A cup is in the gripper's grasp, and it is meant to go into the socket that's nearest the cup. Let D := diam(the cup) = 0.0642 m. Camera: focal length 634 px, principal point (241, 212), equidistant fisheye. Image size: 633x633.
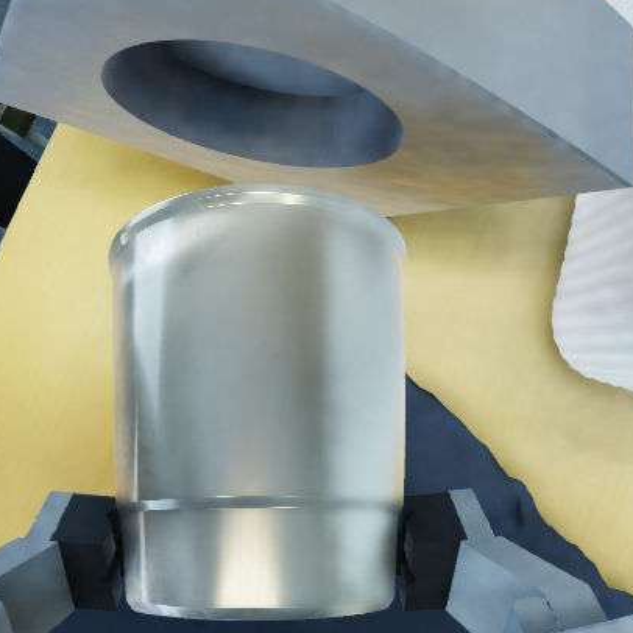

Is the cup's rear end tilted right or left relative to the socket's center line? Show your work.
Leading end at (257, 268)
50 mm back along its center line: (259, 502)
If it were straight, that would be at (207, 491)
The difference has a component of 46.4 px right
At about 4.98 px/mm, that's 46.4 / 4.98 = 9.3 mm
Its rear end leans asin(9.3 / 50) = 11° that way, so its leading end points left
Answer: Right

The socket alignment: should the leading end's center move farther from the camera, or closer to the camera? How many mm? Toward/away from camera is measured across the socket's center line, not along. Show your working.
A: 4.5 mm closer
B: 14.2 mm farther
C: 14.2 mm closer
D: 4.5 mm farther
Leading end at (257, 268), socket at (250, 115)
Gap along the axis ≈ 32.1 mm
Pushed straight in, it lands at (286, 130)
Its miss has a component of 6.7 px farther from the camera
Scale that way ≈ 1.5 px/mm
Offset = 6.7 / 1.5 = 4.5 mm
Answer: A

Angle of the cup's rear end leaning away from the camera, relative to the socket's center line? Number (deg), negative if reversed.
-22
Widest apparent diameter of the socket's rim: 309 px
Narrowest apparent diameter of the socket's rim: 110 px
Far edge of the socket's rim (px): (244, 158)
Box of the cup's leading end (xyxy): [108, 180, 405, 325]
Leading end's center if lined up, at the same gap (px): (217, 256)
